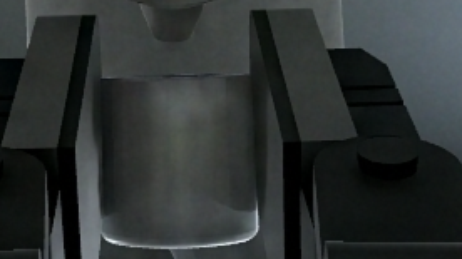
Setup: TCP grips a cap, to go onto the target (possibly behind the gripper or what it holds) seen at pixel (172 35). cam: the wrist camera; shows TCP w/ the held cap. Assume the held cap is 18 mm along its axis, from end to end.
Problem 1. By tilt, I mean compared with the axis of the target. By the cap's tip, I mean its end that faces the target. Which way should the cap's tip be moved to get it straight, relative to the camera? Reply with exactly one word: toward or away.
toward

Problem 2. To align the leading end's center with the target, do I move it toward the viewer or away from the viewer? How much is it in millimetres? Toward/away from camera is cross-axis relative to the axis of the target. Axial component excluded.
toward, 0.1 mm

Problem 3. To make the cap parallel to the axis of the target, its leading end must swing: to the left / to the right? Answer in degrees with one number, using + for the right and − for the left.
1

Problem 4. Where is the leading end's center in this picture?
(174, 75)

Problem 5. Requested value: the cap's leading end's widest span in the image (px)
155 px

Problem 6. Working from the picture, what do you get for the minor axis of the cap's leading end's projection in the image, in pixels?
4 px

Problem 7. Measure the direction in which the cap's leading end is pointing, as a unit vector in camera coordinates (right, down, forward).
[-0.03, -0.99, 0.10]

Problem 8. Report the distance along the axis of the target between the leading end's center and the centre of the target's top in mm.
5.0 mm

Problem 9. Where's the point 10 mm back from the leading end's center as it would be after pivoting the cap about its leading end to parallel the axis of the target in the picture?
(175, 155)
